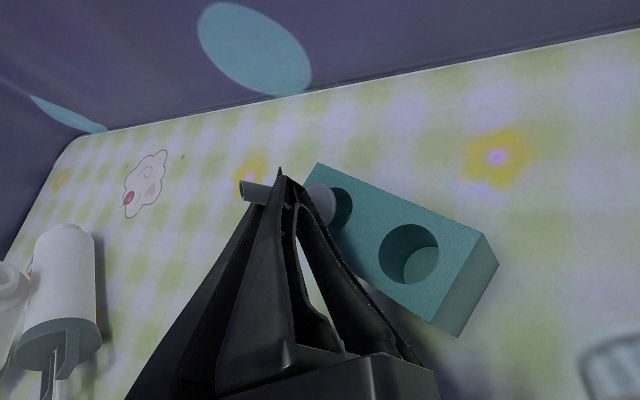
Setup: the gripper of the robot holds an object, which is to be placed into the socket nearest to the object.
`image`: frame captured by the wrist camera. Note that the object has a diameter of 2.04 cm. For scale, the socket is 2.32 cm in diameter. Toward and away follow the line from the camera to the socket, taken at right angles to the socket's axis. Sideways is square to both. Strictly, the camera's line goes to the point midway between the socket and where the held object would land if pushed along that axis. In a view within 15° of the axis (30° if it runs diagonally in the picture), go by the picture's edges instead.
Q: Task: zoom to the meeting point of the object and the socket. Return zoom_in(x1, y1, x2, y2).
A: zoom_in(200, 90, 410, 300)
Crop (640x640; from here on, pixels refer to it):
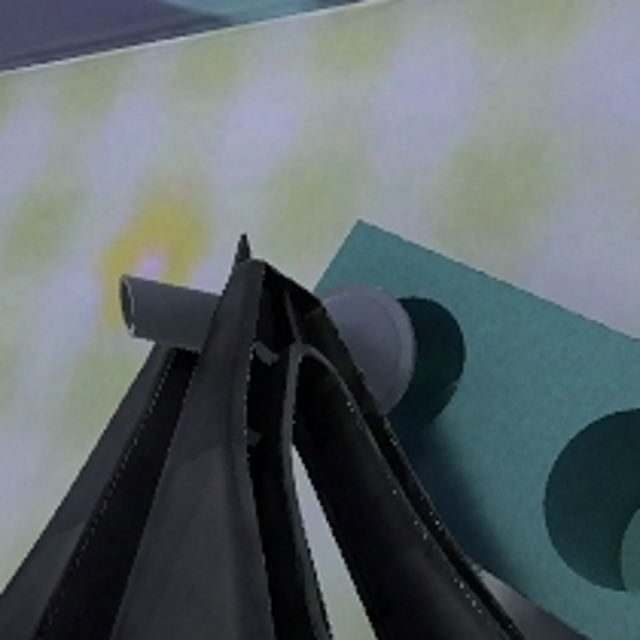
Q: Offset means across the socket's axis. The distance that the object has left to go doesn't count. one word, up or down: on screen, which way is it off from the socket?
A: down
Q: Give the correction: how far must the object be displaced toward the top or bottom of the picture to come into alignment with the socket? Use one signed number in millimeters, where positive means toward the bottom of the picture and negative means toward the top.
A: -2.2 mm
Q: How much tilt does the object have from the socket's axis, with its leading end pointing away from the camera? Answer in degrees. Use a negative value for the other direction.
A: 11
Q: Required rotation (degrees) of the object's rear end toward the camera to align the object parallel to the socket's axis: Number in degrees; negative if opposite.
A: -11
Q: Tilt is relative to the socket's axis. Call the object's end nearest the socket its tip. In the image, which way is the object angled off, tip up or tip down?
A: Tip up
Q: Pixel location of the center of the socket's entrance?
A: x=394, y=367
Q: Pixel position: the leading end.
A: x=351, y=354
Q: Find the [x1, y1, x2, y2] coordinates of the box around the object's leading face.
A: [292, 282, 415, 427]
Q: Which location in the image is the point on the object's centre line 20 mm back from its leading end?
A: x=268, y=336
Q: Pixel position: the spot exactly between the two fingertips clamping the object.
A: x=241, y=314
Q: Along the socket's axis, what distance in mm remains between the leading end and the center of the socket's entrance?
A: 10.2 mm
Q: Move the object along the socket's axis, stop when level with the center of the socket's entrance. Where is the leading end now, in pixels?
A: x=388, y=381
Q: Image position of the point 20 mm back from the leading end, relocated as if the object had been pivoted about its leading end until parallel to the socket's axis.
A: x=269, y=293
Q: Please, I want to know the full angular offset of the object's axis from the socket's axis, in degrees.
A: 17 degrees
